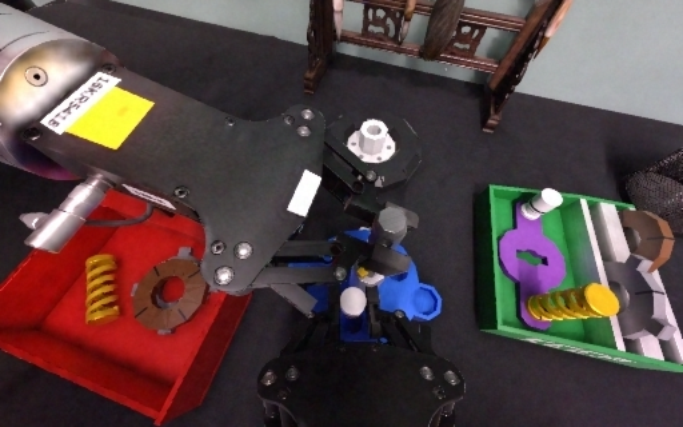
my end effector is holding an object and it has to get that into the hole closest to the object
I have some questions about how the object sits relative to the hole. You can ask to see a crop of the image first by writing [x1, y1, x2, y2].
[290, 240, 430, 380]
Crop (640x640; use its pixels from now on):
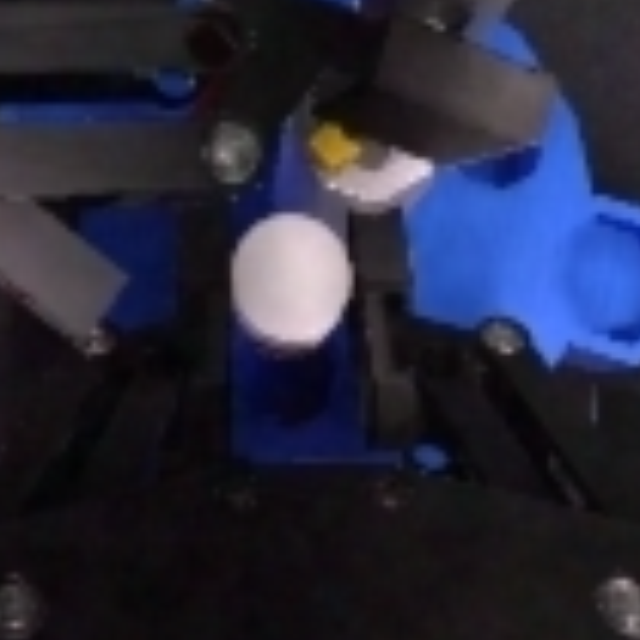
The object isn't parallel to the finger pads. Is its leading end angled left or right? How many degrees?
0°
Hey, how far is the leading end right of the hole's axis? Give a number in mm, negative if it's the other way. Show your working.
Leading end at (283, 302), hole at (289, 368)
Gap along the axis ≈ 12.7 mm
Pushed straight in, it lands at (280, 309)
Its miss has a component of 8.4 px left
Scale that way ≈ 5.51 px/mm
Offset = 8.4 / 5.51 = 1.5 mm
So: -1.5
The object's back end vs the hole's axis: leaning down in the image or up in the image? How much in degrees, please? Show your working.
Leading end at (283, 302)
30 mm back along its center line: (291, 276)
If it were straight, that would be at (293, 280)
The difference has a component of 4.1 px up in the image
At about 7.09 px/mm, that's 4.1 / 7.09 = 0.6 mm
Its back end leans asin(0.6 / 30) = 1° that way, so its leading end points down in the image
So: up, 1°
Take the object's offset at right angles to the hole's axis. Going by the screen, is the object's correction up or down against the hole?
The correction is down on the screen.
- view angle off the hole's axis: 4°
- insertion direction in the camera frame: [-0.01, 0.45, 0.89]
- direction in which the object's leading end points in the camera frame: [0.00, 0.47, 0.88]
